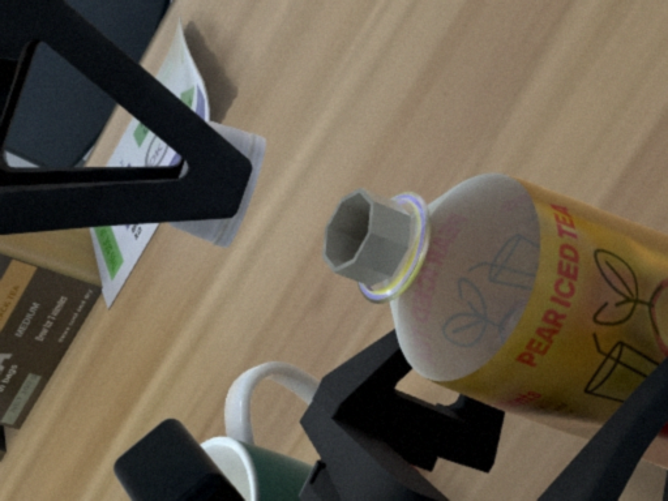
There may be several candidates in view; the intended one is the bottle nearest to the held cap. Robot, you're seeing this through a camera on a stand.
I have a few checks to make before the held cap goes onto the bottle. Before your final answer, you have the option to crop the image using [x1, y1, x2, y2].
[130, 40, 390, 300]
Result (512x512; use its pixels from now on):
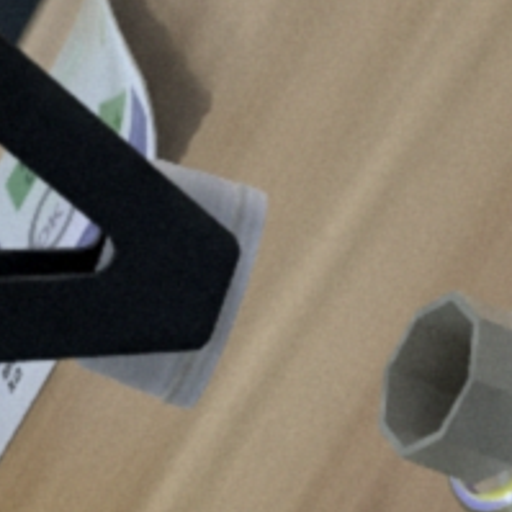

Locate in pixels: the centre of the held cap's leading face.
(225, 301)

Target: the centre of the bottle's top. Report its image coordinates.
(427, 373)

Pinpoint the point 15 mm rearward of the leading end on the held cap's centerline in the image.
(116, 262)

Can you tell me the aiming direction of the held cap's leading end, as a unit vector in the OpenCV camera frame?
[0.92, 0.32, 0.20]

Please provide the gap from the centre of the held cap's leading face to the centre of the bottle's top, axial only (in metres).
0.0322 m

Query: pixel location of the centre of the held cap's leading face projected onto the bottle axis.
(227, 295)

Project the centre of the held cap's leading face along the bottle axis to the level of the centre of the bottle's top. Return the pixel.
(427, 379)

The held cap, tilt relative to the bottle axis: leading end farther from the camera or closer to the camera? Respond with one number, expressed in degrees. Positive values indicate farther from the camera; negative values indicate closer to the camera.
-18
